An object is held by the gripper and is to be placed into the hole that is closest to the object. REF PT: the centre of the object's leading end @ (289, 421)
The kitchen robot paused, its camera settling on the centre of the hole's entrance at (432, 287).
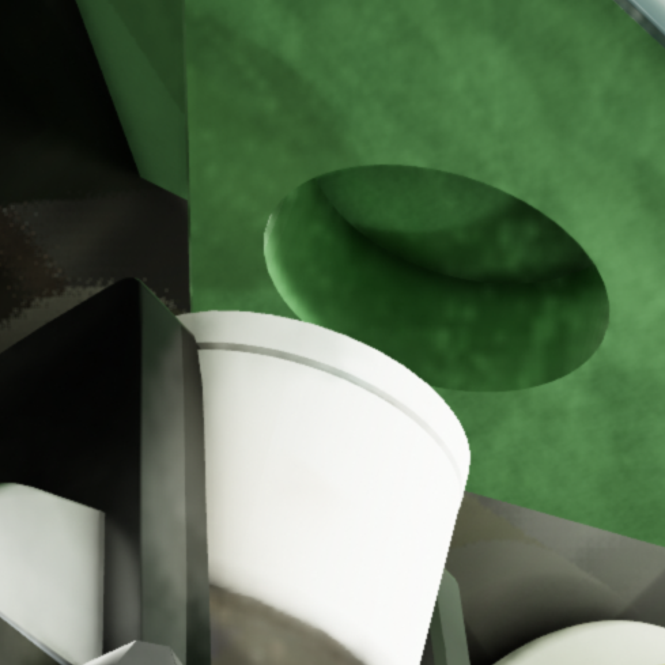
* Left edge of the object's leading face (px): (107, 363)
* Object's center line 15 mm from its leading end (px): (236, 579)
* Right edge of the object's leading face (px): (470, 479)
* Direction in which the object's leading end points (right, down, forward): [0.26, -0.80, 0.54]
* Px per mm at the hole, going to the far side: 6.3
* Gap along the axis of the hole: 20.1 mm
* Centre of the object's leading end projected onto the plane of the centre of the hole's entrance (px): (355, 237)
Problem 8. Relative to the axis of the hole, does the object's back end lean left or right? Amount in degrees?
Right, 1°
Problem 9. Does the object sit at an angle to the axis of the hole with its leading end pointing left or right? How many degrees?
Left, 1°
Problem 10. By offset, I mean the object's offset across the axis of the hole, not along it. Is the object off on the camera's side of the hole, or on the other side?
the camera's side
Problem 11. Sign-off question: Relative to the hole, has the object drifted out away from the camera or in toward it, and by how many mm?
In toward the camera, 3.6 mm
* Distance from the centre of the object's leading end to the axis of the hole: 8.8 mm
